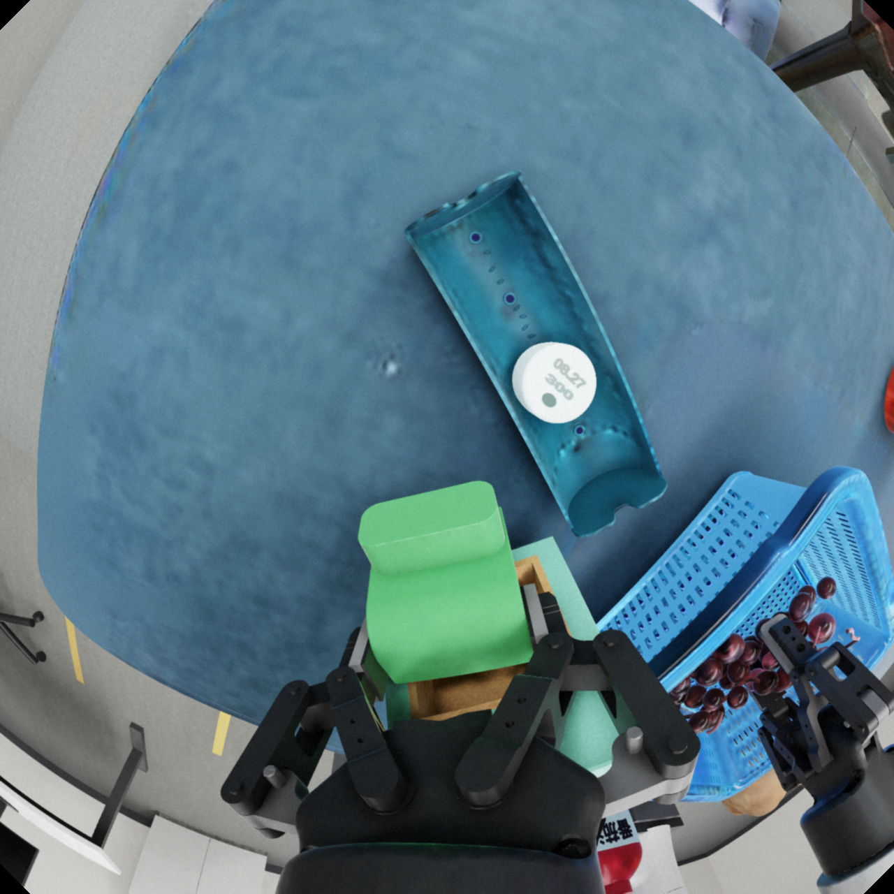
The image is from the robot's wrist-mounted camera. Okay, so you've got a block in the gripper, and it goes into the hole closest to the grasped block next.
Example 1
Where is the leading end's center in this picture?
(458, 618)
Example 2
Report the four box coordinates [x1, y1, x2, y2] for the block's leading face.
[394, 557, 535, 684]
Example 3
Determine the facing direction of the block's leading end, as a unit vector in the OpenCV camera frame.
[0.25, 0.82, 0.51]
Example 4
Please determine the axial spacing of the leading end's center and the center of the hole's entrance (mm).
1.4
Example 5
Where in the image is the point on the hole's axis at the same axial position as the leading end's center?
(481, 634)
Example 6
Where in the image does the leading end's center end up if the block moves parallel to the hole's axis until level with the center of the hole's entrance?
(459, 619)
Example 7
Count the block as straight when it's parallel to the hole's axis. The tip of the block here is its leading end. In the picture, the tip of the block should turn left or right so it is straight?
right
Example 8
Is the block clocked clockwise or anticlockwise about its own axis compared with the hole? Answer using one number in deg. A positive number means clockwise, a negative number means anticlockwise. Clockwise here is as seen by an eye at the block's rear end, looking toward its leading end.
6
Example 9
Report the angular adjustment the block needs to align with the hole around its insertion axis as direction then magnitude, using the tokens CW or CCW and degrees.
CCW 6
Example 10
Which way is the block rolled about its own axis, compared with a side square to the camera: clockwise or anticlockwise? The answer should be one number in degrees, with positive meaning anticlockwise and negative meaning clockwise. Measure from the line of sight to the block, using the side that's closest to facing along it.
-15
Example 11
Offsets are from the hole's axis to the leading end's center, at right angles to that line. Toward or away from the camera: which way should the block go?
Toward the camera
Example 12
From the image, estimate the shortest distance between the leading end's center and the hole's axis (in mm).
15.5
